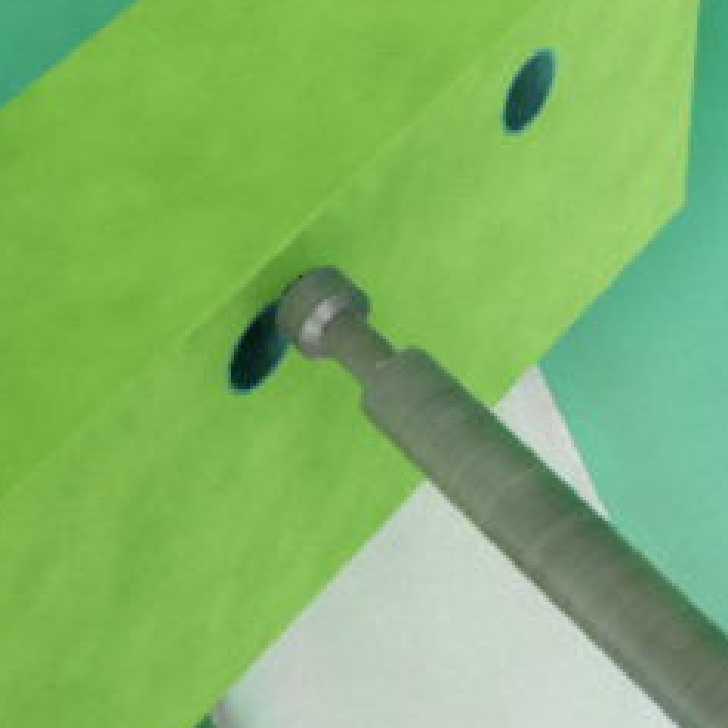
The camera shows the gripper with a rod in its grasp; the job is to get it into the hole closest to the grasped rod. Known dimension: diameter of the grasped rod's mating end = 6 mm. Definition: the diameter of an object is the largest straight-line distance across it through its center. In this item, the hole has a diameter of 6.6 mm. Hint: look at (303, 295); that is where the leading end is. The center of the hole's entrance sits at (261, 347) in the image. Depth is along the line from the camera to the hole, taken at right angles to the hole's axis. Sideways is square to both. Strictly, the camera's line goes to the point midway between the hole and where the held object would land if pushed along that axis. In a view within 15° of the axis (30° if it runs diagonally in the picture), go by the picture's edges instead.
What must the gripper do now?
Swing the rod's back end 12° up in the image and 8° away from the camera, pivoting on its leading end. Move the rod 4.5 mm down in the image and 2.4 mm away from the camera. Then guide it straight in.
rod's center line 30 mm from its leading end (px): (592, 573)
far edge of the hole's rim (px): (280, 357)
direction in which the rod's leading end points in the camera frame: [-0.64, -0.51, 0.58]
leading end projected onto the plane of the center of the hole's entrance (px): (281, 282)
